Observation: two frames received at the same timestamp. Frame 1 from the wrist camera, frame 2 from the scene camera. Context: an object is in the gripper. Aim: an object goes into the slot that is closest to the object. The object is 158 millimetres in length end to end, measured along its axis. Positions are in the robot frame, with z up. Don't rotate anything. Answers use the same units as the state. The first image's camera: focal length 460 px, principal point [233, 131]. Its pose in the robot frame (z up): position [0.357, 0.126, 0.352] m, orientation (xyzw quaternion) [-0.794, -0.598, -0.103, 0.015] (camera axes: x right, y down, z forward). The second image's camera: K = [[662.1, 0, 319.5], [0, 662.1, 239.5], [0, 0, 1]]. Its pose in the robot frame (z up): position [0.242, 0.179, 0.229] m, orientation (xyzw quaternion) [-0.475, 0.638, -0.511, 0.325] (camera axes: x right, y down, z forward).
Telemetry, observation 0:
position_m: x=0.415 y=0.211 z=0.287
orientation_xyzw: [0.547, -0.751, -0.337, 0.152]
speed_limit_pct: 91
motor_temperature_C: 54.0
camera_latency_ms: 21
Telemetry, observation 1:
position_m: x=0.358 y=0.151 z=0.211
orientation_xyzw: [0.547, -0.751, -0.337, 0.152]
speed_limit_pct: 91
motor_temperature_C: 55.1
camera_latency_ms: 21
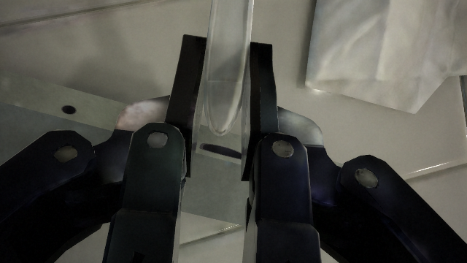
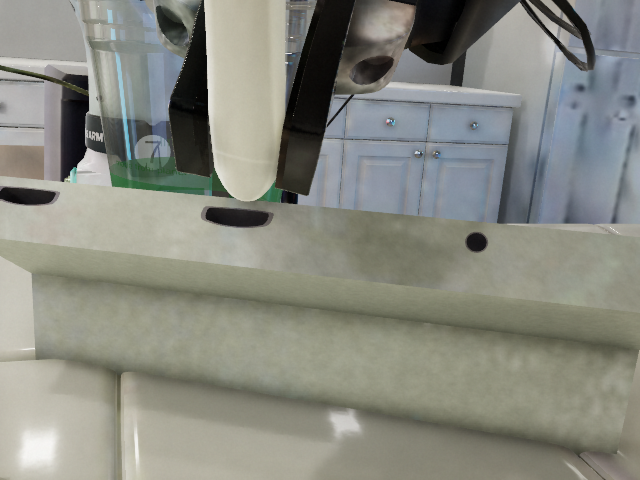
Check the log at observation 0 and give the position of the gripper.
x=0.415 y=0.211 z=0.287

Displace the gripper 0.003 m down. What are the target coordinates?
x=0.358 y=0.151 z=0.208

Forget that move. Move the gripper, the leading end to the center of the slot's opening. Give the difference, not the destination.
x=0.007 y=0.000 z=-0.006
